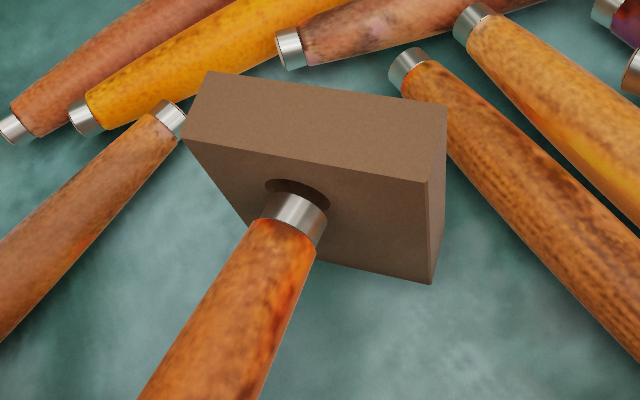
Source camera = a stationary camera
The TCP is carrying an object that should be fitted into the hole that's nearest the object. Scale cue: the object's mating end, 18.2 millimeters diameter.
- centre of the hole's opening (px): [297, 195]
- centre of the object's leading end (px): [301, 205]
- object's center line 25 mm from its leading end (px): [261, 282]
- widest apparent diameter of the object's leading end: 61 px
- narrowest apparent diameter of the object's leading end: 25 px
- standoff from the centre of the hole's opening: 2.8 mm
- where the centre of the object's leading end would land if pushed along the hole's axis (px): [304, 197]
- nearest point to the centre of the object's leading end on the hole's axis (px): [294, 204]
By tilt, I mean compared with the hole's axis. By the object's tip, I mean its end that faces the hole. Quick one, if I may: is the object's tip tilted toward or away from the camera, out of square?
Away
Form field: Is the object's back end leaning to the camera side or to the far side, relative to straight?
The back end leans 4° to the camera side.
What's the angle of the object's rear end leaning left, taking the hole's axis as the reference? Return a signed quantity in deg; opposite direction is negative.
8
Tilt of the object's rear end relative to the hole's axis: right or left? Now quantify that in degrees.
8 degrees left
